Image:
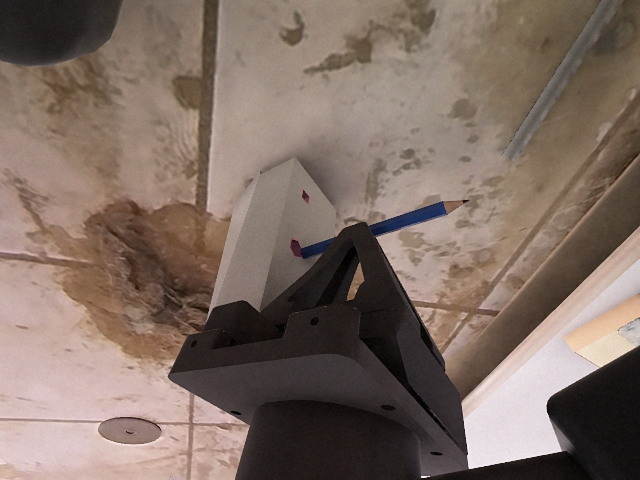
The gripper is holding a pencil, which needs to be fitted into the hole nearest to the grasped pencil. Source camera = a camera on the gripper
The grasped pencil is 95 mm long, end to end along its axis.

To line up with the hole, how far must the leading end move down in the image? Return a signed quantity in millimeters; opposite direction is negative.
-4.5
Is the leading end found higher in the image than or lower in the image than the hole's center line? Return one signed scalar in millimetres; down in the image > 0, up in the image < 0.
4.5
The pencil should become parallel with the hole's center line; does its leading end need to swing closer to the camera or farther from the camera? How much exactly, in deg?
Closer, 1°
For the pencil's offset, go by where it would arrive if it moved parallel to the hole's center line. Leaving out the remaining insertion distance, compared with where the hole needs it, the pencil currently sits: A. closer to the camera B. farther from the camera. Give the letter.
B
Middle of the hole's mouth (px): [296, 248]
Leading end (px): [303, 253]
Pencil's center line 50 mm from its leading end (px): [380, 228]
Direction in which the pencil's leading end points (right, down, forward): [-0.84, 0.28, 0.46]
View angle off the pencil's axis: 59°
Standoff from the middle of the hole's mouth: 1.8 mm
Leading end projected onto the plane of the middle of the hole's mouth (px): [301, 254]
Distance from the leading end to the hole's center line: 5.4 mm
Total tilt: 1°
